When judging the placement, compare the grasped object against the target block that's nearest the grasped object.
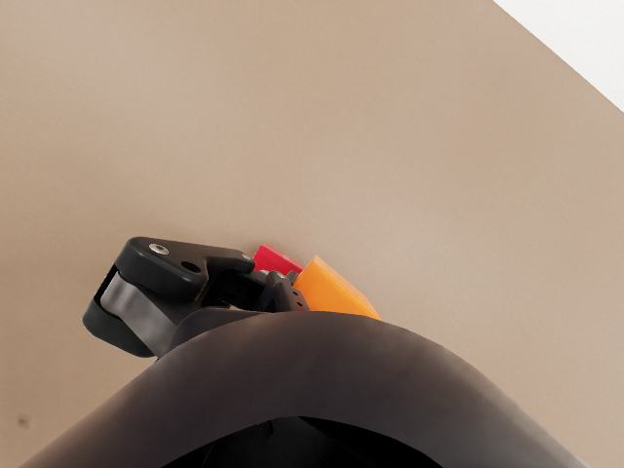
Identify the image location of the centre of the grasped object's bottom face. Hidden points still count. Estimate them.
x=319, y=300
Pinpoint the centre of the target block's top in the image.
x=271, y=287
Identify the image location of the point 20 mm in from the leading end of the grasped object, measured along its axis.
x=319, y=308
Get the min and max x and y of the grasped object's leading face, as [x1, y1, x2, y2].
[274, 254, 366, 347]
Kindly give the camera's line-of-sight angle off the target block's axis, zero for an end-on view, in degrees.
12.4 degrees
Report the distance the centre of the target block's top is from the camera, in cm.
19.4 cm
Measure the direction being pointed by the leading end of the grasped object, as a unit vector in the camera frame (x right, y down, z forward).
[0.05, 0.01, 1.00]
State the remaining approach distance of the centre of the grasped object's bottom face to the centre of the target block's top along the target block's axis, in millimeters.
Can't tell exactly when looking along the axis: roughly 0 to 14 mm. A look from the side would help.
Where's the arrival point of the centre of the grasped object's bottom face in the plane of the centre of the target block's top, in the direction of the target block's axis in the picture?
x=318, y=297
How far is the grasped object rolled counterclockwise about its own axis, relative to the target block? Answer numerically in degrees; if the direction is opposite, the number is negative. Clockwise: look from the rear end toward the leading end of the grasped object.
-8.5
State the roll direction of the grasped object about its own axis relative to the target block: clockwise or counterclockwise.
Clockwise
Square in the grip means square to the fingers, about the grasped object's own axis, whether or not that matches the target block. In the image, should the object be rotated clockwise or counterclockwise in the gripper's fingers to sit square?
counterclockwise
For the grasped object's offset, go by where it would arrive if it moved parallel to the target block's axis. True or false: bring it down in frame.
False
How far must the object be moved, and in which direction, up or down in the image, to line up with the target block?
9.0 mm up
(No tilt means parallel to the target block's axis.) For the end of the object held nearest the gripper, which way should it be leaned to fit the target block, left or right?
right
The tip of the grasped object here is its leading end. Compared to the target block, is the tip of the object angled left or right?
Right.
